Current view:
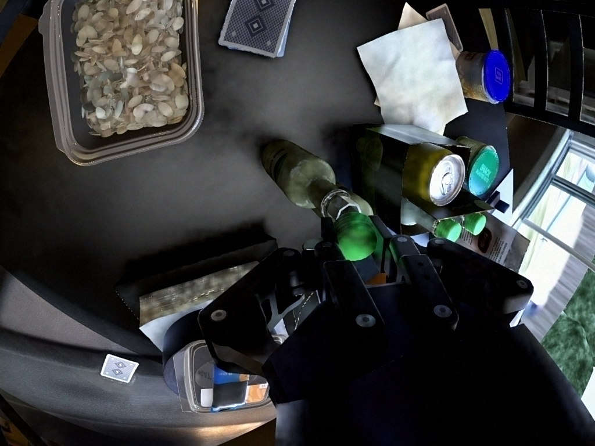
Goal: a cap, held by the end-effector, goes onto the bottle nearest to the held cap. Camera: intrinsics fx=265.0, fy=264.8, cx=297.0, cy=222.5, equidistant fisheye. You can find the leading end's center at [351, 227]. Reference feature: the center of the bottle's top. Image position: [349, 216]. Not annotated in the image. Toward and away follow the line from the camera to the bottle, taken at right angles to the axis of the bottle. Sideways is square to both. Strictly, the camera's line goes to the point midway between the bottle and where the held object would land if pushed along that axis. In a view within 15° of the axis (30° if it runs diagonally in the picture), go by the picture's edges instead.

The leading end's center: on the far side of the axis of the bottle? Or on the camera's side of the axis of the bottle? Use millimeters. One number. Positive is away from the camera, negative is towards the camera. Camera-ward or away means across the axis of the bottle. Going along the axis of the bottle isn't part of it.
-9.4
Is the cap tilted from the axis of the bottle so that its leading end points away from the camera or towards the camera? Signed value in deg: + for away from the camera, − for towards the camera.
8
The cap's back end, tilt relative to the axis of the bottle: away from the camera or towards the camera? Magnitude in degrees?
towards, 8 degrees
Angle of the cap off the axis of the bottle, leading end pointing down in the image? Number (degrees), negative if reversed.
-21
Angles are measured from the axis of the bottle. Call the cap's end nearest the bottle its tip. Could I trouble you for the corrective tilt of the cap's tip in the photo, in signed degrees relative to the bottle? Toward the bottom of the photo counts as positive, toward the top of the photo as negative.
+21°
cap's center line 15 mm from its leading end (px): [355, 244]
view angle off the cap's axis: 42 degrees
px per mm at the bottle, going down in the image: 1.4
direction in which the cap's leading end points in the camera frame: [-0.01, -0.63, 0.77]
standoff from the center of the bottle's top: 18.5 mm
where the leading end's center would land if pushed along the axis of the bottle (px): [337, 214]
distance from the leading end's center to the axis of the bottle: 10.2 mm
